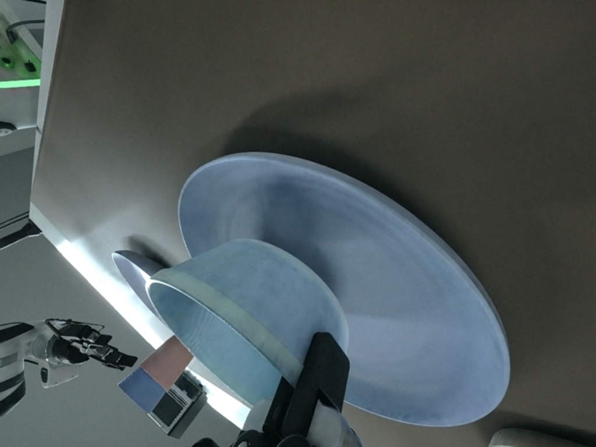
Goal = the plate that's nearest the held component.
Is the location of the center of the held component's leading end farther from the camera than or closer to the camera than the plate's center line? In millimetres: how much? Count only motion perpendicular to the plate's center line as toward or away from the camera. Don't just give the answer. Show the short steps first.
Leading end at (282, 294), plate at (298, 311)
Gap along the axis ≈ 2.7 mm
Pushed straight in, it lands at (284, 291)
Its miss has a component of 7.2 px closer to the camera
Scale that way ≈ 0.68 px/mm
Offset = 7.2 / 0.68 = 10.6 mm
Answer: Closer, 10.6 mm
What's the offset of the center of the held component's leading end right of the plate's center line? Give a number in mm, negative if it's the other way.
-15.7
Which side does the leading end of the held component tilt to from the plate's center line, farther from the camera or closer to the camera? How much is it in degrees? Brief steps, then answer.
If it were straight, the held component would be seen about 64° from end-on
It's seen about 64° from end-on
Its back end leans 64 - 64 = 0°
Answer: 0 deg
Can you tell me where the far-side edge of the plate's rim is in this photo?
(267, 349)
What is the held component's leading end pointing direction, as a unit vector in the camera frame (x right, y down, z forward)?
[0.52, -0.55, 0.65]
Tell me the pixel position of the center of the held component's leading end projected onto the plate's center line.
(296, 315)
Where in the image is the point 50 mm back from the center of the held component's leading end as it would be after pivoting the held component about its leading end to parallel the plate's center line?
(228, 364)
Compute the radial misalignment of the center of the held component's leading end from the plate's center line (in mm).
18.9 mm
